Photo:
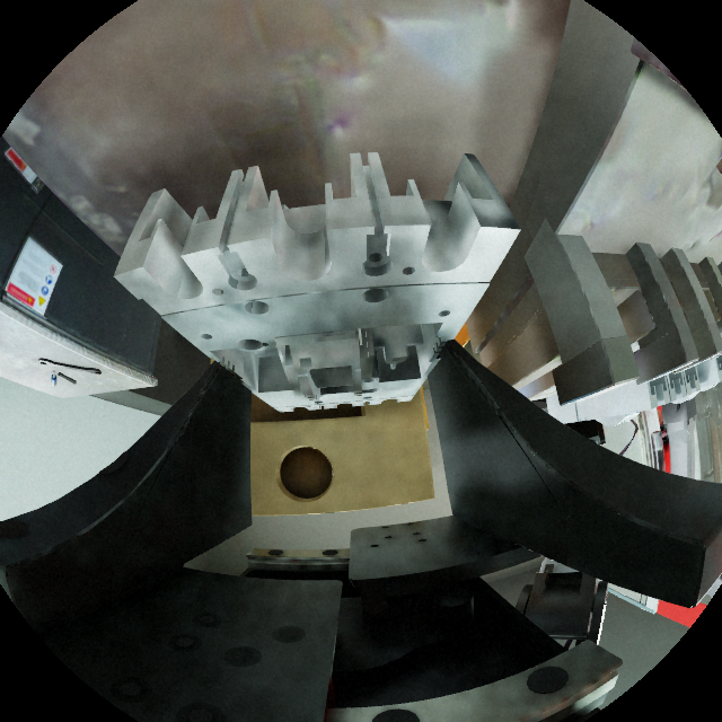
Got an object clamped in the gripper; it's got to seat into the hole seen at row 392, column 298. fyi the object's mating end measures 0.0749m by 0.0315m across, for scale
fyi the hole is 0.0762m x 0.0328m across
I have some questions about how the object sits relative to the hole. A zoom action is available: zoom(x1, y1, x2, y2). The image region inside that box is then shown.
zoom(200, 120, 610, 530)
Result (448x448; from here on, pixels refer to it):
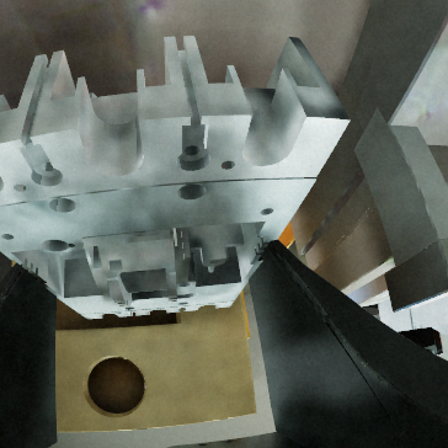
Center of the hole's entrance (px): (108, 298)
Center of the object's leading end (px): (156, 285)
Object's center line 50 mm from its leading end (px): (147, 248)
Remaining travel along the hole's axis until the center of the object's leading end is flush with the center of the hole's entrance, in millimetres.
Unclear when looking along the axis: about 0 to 13 mm. A side view would help.
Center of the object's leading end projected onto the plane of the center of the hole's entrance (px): (155, 288)
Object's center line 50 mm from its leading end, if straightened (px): (163, 250)
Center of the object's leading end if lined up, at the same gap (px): (107, 295)
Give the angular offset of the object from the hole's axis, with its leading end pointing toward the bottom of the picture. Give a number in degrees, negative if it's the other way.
+1
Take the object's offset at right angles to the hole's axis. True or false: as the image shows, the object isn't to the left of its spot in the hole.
True
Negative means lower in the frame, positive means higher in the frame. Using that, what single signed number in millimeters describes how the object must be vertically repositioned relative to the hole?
-7 mm
